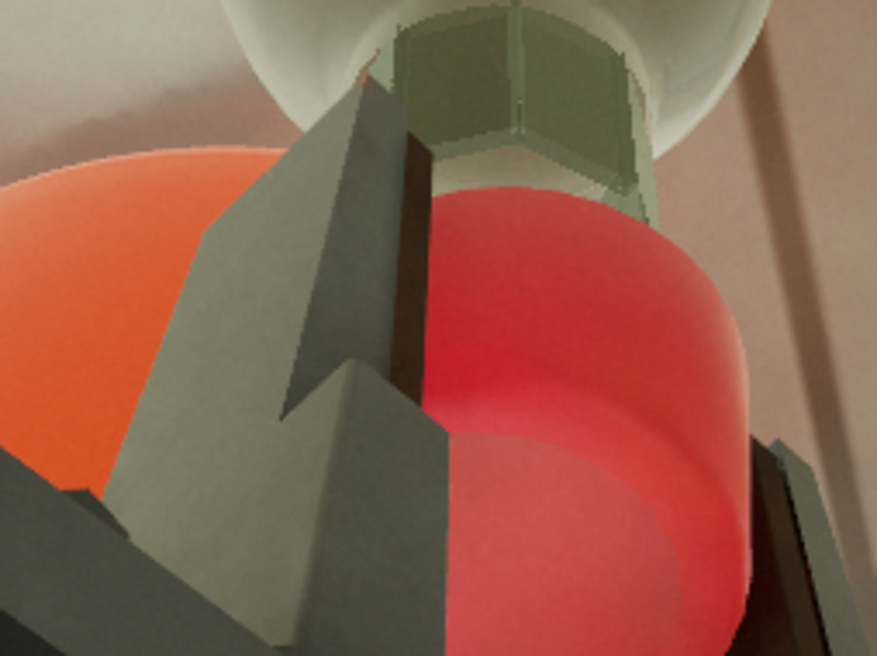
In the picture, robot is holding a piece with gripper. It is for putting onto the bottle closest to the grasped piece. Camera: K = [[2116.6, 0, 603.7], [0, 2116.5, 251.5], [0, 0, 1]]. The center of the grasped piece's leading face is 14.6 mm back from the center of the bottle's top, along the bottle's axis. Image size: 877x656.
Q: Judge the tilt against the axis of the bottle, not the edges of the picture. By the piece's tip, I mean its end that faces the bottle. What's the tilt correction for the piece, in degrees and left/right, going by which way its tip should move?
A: 5° left
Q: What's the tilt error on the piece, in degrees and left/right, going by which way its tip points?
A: 5° right
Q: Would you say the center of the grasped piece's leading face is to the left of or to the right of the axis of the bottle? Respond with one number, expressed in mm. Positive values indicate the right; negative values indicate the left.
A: +1.7
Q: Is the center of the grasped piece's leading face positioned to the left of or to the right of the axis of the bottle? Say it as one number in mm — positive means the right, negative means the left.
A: +1.7
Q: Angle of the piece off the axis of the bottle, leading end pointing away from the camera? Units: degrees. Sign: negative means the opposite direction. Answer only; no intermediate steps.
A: +3
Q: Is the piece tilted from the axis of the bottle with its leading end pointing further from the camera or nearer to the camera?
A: Further
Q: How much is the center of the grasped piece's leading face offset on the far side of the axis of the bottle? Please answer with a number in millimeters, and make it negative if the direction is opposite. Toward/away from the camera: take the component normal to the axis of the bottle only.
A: -2.3
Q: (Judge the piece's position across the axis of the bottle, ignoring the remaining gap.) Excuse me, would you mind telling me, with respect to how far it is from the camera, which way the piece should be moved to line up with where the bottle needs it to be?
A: Farther from the camera
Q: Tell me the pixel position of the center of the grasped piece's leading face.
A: (521, 368)
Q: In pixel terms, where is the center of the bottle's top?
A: (496, 273)
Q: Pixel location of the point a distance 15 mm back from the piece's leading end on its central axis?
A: (500, 504)
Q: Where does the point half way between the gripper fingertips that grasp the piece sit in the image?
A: (519, 361)
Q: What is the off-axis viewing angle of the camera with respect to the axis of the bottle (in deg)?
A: 35
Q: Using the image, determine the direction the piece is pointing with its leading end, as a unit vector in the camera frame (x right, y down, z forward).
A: [0.05, -0.53, 0.85]
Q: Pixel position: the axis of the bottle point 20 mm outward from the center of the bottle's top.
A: (496, 444)
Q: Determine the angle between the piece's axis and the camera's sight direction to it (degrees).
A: 36
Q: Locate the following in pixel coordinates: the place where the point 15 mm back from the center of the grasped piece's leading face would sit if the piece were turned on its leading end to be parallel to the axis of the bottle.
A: (523, 513)
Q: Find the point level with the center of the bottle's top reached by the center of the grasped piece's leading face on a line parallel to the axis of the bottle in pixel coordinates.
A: (519, 247)
